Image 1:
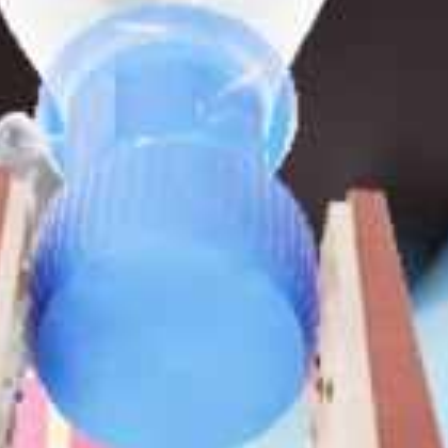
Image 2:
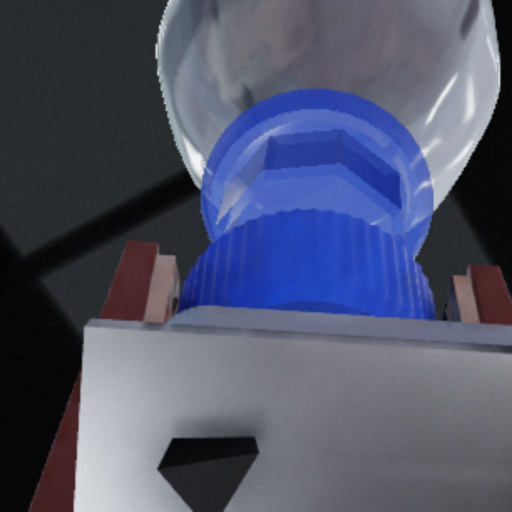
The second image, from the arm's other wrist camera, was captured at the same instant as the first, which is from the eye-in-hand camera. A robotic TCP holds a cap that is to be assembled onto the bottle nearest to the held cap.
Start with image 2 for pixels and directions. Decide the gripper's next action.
Swing the cap's tail end 3° left and 7° towards the camera, pivoting on its leading end. Move the cap 3.0 mm towards the camera. Then guide it straight on.
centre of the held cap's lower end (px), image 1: (174, 259)
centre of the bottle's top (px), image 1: (170, 206)
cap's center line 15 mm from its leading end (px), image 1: (170, 350)
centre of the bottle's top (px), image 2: (312, 252)
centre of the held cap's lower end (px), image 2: (306, 319)
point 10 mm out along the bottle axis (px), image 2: (309, 288)
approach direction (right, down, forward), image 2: [0.02, -0.42, 0.91]
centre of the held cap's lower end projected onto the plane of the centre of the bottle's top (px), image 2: (310, 274)
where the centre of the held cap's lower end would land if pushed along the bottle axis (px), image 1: (172, 185)
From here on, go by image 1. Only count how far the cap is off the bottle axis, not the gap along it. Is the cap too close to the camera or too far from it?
Too close
